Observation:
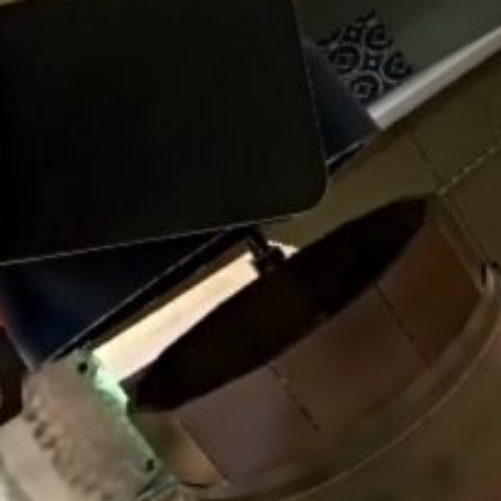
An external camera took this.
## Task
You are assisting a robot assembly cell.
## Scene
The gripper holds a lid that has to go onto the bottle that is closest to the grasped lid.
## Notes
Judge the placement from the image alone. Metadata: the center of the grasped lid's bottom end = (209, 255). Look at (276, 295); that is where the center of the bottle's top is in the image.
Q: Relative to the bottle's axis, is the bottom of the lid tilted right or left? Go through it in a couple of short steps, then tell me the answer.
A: Bottom at (209, 255)
10 mm back along its center line: (162, 187)
If it were straight, that would be at (164, 185)
The difference has a component of 2.4 px left
At about 8.21 px/mm, that's 2.4 / 8.21 = 0.3 mm
Its back end leans asin(0.3 / 10) = 2° that way, so its bottom points right
=> Right
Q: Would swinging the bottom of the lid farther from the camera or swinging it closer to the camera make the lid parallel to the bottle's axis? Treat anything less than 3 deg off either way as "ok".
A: Farther
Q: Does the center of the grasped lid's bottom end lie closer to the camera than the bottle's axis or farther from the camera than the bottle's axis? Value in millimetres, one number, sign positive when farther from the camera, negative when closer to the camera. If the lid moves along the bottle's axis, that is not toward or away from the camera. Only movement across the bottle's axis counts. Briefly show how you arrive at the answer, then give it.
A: Bottom at (209, 255), bottle at (276, 295)
Gap along the axis ≈ 8.0 mm
Pushed straight on, it lands at (246, 309)
Its miss has a component of 4.6 px farther from the camera
Scale that way ≈ 1.55 px/mm
Offset = 4.6 / 1.55 = 3.0 mm
=> 3.0
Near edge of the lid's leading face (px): (196, 250)
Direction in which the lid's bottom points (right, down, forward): [0.58, 0.81, -0.10]
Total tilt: 7 deg
